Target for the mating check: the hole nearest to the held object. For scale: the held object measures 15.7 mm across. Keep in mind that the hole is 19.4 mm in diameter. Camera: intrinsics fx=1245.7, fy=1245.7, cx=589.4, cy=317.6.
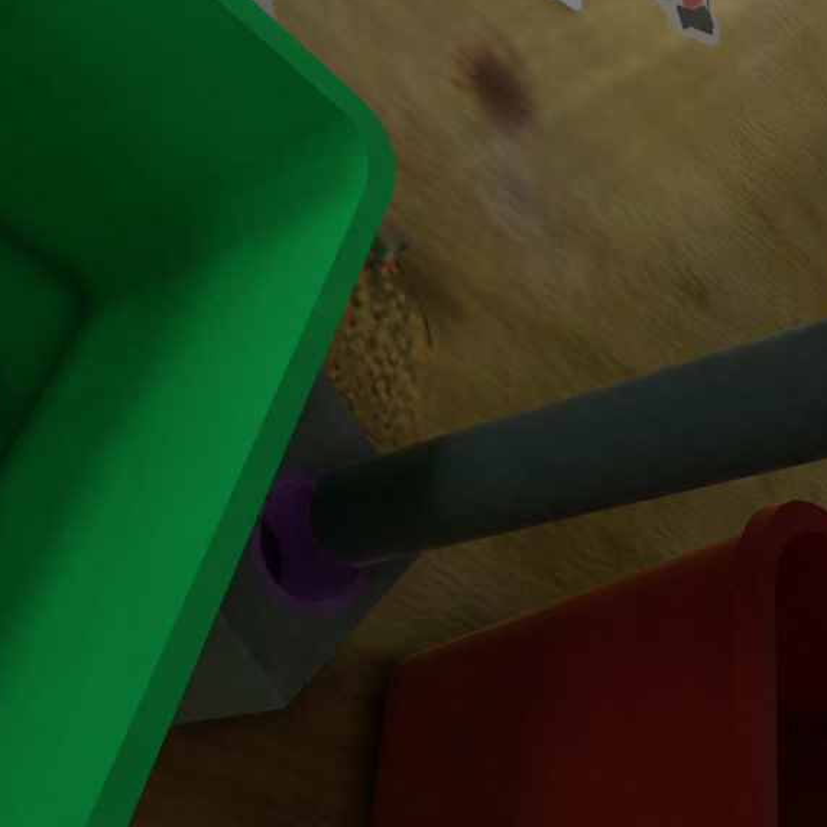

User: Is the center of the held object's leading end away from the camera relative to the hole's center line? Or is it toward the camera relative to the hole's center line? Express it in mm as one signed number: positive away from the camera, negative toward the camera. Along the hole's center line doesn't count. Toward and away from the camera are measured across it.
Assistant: +5
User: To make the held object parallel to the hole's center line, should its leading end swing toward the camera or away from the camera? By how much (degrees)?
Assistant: Away, 1.5°
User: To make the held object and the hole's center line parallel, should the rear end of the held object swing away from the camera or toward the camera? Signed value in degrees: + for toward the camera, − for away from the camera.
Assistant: +1.5
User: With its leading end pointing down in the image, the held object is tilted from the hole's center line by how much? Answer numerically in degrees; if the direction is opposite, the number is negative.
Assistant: -0.9
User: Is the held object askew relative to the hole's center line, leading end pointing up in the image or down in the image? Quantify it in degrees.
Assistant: Up, 0.9°
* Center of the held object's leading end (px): (343, 517)
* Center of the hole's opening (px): (313, 539)
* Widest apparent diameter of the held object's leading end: 101 px
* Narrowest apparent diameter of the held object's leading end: 77 px
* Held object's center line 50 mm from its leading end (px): (586, 452)
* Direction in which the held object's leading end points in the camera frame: [-0.76, 0.27, 0.59]
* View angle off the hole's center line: 37.9°
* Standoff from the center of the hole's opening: 3 mm
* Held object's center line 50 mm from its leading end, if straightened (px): (578, 448)
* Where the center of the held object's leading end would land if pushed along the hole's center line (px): (333, 520)
